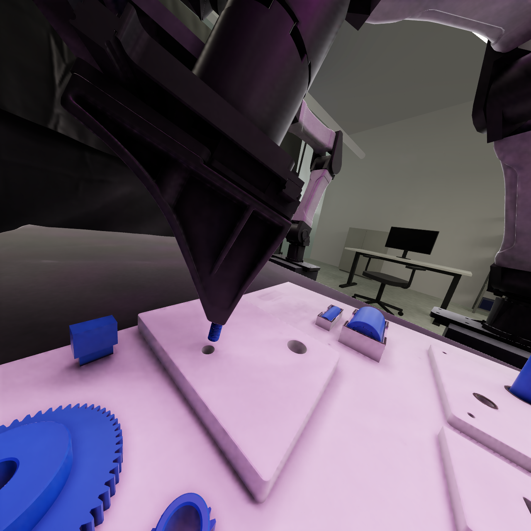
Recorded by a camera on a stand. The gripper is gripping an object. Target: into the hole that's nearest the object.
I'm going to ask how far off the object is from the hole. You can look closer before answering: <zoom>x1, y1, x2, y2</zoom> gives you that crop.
<zoom>170, 280, 270, 380</zoom>
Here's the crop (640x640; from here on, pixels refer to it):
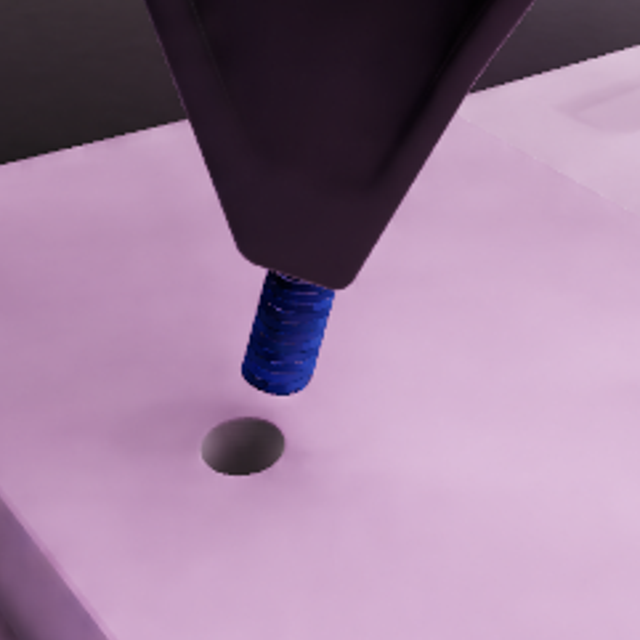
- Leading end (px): x=276, y=374
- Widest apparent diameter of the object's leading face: 72 px
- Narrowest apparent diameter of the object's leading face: 46 px
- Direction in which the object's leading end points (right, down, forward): [-0.30, 0.94, 0.18]
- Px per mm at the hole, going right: 9.0
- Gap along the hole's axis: 0.81 cm
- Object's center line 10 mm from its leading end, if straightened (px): x=285, y=299
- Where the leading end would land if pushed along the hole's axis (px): x=269, y=434
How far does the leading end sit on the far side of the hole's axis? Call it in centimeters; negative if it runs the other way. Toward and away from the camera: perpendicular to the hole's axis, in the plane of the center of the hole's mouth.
0.15
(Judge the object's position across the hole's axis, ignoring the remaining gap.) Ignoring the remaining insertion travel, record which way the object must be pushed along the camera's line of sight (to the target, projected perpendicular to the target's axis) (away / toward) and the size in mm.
Toward, 1.5 mm
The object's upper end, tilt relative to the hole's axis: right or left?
Right
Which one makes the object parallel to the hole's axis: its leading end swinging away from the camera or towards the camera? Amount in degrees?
0.5 deg away
